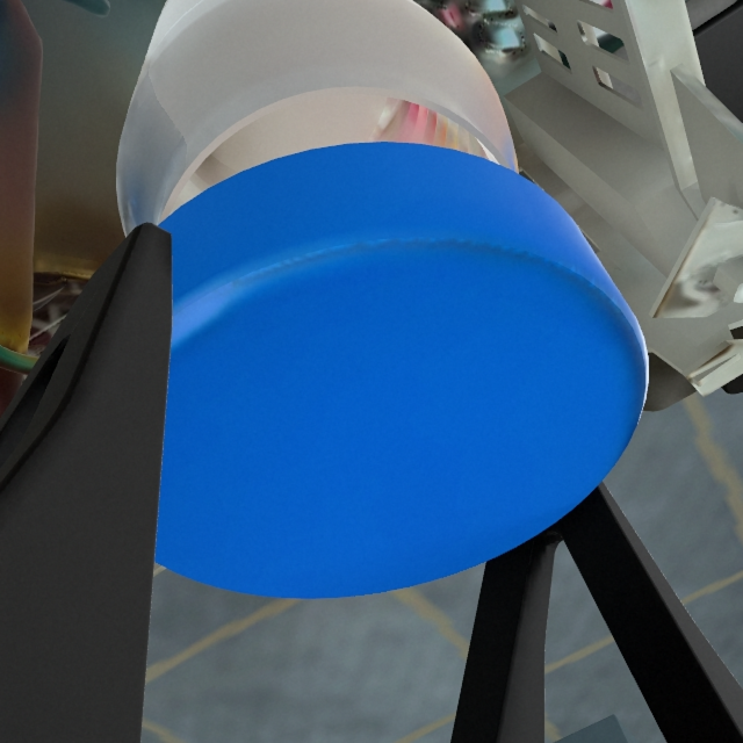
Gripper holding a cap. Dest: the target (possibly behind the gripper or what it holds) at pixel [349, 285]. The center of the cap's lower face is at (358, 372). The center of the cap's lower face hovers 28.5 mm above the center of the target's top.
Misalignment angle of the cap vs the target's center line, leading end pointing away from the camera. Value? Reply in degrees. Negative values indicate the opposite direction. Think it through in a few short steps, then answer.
If it were straight, the cap would be seen about 37° from end-on
It's seen about 47° from end-on
Its rear end leans 47 - 37 = 10° further from the camera, so its leading end points nearer to the camera
So: -10
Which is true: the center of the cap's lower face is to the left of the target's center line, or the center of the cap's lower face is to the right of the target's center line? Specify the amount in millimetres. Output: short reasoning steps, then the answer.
Leading end at (358, 372), target at (349, 285)
Gap along the axis ≈ 28.5 mm
Pushed straight on, it lands at (334, 285)
Its miss has a component of 15.2 px to the left
Scale that way ≈ 5.3 px/mm
Offset = 15.2 / 5.3 = 2.9 mm
So: 2.9 mm left
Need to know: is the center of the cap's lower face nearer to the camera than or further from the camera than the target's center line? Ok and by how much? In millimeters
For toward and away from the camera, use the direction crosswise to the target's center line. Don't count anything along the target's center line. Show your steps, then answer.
Leading end at (358, 372), target at (349, 285)
Gap along the axis ≈ 28.5 mm
Pushed straight on, it lands at (334, 285)
Its miss has a component of 3.8 px nearer to the camera
Scale that way ≈ 4.64 px/mm
Offset = 3.8 / 4.64 = 0.8 mm
So: 0.8 mm nearer
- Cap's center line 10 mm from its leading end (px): (369, 421)
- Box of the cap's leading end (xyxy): [93, 143, 600, 514]
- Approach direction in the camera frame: [-0.18, -0.57, 0.80]
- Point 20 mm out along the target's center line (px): (368, 342)
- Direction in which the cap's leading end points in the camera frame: [-0.17, -0.71, 0.68]
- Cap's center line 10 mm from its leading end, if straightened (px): (369, 412)
